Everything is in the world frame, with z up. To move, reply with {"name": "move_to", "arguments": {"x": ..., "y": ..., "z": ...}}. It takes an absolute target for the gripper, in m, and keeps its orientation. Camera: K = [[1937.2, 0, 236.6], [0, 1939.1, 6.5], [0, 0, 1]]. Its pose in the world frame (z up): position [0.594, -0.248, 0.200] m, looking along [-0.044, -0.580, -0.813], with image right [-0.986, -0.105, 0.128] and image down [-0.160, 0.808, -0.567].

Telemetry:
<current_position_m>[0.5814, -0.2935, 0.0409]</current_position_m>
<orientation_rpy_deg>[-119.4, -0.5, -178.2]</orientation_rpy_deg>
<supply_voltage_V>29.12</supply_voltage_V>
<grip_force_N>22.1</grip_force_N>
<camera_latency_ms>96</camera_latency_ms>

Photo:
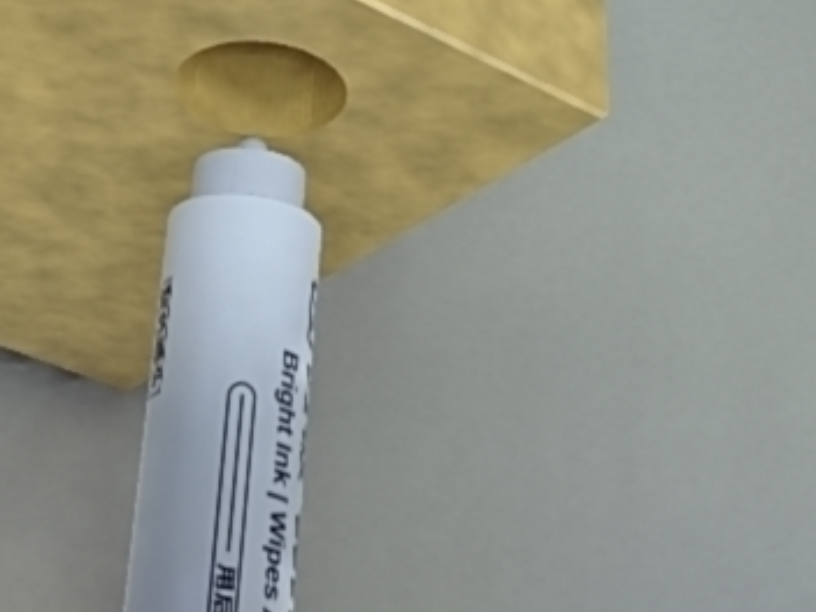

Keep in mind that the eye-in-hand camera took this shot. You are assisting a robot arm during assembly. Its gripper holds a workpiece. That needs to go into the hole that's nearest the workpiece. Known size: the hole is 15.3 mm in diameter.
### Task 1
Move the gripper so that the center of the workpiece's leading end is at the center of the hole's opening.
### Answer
{"name": "move_to", "arguments": {"x": 0.5816, "y": -0.2959, "z": 0.0451}}
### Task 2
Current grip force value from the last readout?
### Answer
22.1 N
